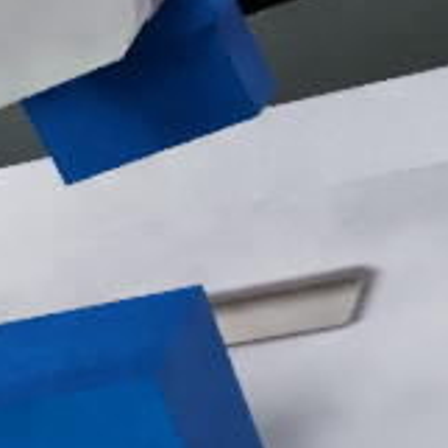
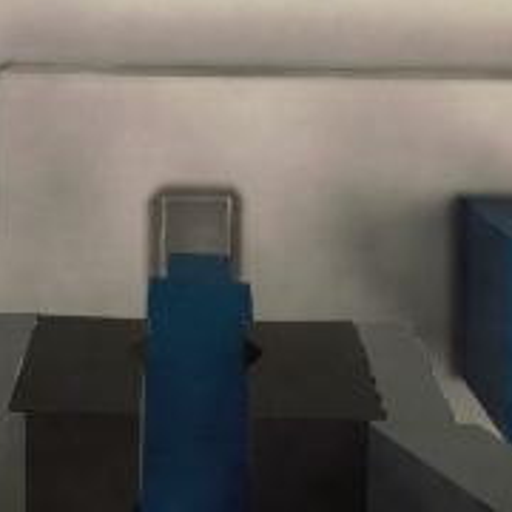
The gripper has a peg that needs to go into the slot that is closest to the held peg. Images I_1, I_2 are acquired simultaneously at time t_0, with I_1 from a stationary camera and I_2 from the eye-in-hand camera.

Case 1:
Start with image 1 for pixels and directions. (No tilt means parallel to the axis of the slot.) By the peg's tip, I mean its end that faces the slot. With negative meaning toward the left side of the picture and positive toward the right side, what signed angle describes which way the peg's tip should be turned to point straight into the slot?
-6°

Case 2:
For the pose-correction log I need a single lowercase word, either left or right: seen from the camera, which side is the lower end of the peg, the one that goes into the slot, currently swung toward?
right

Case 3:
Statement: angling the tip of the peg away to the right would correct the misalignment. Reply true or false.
false

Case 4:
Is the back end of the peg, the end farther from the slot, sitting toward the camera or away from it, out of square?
Away from it

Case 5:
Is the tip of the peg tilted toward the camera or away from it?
toward

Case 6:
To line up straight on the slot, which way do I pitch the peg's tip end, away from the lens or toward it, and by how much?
Away from the lens, 3°
